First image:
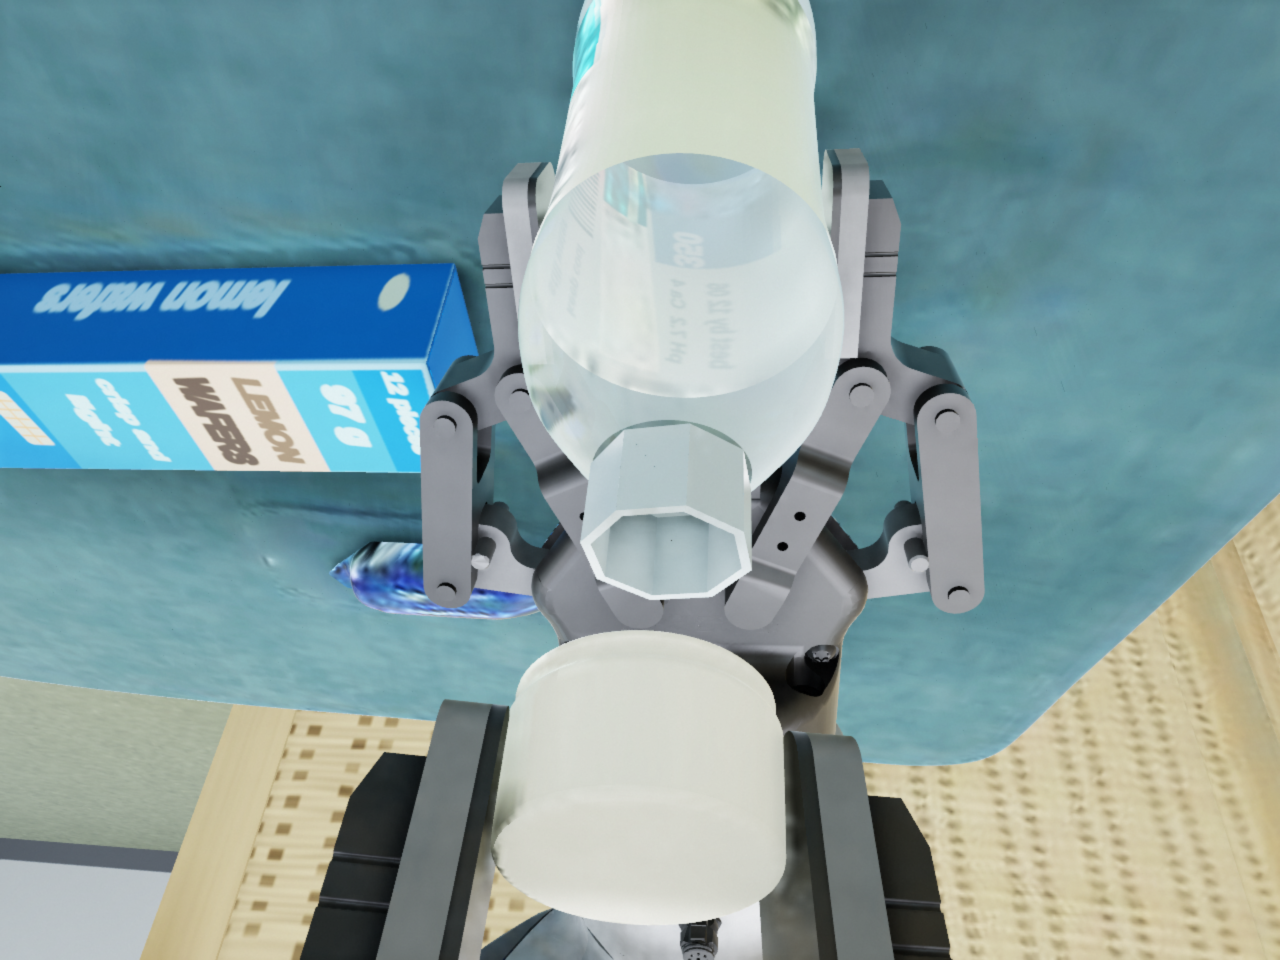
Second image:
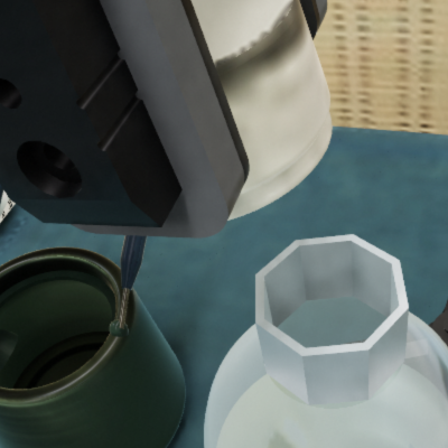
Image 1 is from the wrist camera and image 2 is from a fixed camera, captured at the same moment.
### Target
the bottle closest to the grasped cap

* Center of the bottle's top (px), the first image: (666, 556)
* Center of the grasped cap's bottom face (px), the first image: (645, 708)
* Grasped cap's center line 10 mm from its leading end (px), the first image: (641, 788)
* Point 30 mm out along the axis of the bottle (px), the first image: (656, 754)
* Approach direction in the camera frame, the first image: [0.06, -0.78, 0.62]
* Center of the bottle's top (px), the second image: (329, 290)
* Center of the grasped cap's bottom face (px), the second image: (220, 148)
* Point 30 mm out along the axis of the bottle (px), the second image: (316, 141)
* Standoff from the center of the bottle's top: 29.5 mm
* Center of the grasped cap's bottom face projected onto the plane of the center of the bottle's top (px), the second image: (251, 292)
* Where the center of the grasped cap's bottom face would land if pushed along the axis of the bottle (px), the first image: (658, 505)
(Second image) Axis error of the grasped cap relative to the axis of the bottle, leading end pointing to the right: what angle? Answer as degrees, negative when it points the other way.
8
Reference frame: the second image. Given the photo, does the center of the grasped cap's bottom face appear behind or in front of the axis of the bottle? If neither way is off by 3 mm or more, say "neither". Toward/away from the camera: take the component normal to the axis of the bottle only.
neither
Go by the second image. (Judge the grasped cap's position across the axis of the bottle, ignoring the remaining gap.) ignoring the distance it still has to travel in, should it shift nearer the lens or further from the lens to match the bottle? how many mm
nearer the lens, 2.1 mm
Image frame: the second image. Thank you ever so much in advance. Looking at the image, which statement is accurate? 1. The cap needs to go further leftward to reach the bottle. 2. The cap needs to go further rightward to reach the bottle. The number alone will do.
2
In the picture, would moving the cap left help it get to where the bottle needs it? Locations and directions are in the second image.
No
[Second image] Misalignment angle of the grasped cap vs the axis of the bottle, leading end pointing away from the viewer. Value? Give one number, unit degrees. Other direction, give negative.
-3
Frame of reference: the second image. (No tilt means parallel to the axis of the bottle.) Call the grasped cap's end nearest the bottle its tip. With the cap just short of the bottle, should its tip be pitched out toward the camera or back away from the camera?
Back away from the camera
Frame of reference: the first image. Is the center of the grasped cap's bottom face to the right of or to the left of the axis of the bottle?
Left
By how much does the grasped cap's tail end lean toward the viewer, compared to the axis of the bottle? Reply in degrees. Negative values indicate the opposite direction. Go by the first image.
8
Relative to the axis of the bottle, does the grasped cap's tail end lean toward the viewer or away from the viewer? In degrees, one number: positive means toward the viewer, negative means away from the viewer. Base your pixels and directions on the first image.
8
